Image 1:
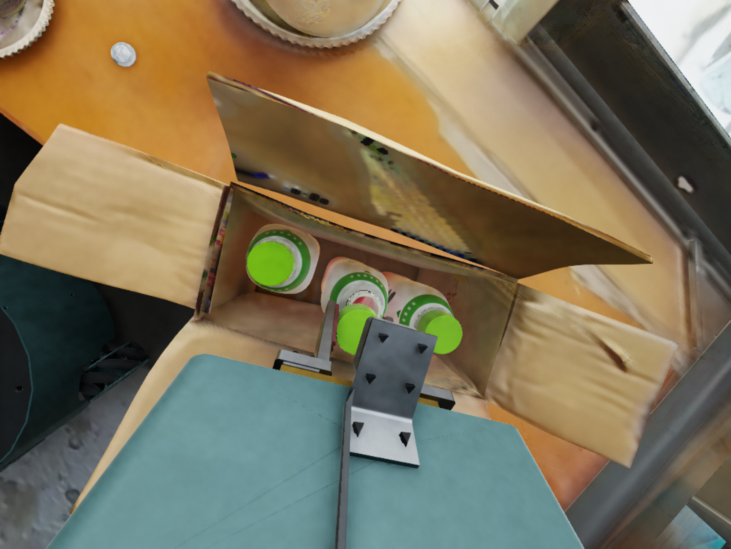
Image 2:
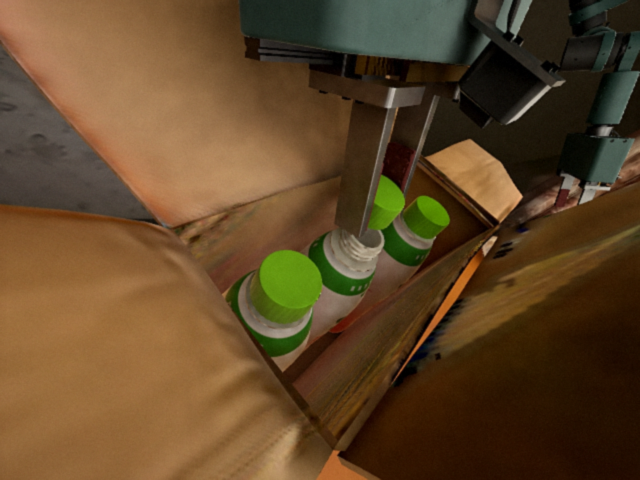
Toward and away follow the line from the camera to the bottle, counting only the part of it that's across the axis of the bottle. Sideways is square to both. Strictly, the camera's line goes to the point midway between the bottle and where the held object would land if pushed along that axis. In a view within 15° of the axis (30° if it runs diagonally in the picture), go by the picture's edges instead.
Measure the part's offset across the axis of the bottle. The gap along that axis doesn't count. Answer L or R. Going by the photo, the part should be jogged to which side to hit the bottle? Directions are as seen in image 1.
R

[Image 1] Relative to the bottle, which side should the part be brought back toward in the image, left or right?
Right

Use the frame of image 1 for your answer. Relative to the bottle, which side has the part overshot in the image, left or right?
Left

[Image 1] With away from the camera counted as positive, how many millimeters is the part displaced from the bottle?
4.4 mm

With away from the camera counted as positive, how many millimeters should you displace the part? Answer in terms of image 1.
-4.4 mm

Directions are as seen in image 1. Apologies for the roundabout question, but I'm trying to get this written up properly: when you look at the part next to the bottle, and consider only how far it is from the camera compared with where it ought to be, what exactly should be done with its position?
Move it closer to the camera
